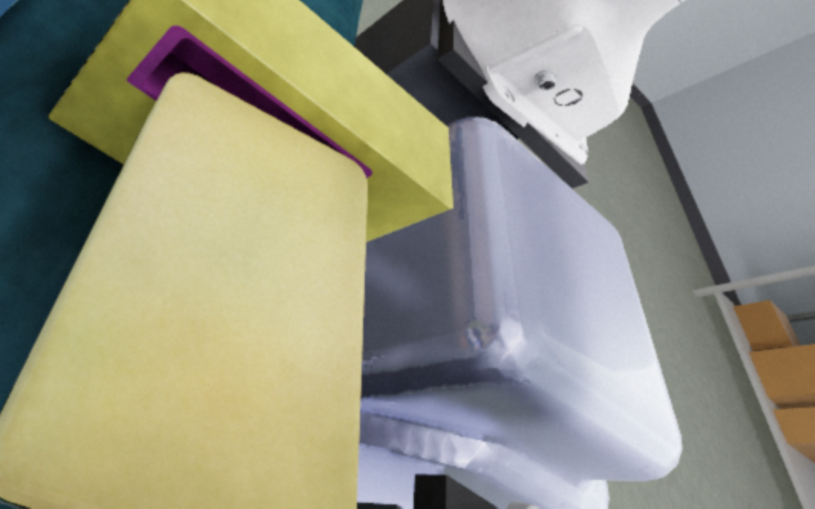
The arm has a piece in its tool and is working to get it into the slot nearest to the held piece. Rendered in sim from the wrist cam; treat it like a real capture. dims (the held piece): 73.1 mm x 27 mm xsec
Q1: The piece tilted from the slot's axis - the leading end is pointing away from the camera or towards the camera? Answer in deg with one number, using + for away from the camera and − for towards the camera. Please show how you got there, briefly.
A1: Leading end at [258, 140]
50 mm back along its center line: [226, 267]
If it were straight, that would be at [222, 271]
The difference has a component of 4.7 px towards the camera
At about 1.69 px/mm, that's 4.7 / 1.69 = 2.8 mm
Its back end leans asin(2.8 / 50) = 3° that way, so its leading end points away from the camera
Answer: 3
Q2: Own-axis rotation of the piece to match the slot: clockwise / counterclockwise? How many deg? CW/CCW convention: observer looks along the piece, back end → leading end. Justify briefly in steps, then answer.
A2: Across its leading end, its midline runs from [171, 94] to [339, 182]
Matched to the slot, that would run from [179, 83] to [328, 190]
So it's rolled about 10° counterclockwise
Answer: Clockwise, 10 degrees
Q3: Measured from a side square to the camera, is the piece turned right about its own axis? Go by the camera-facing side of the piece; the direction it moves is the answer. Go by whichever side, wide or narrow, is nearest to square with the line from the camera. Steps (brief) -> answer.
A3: Across its leading end, its midline runs from [171, 94] to [339, 182]
Square to the camera, that would run from [165, 116] to [353, 164]
So it's rolled about 19° right
Answer: Yes
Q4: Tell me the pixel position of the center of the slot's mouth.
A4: [252, 127]
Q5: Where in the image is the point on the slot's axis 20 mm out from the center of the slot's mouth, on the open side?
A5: [239, 172]
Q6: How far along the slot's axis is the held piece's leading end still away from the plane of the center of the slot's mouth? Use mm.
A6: 2.3 mm
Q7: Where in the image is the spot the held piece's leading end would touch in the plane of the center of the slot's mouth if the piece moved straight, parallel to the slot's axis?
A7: [260, 135]
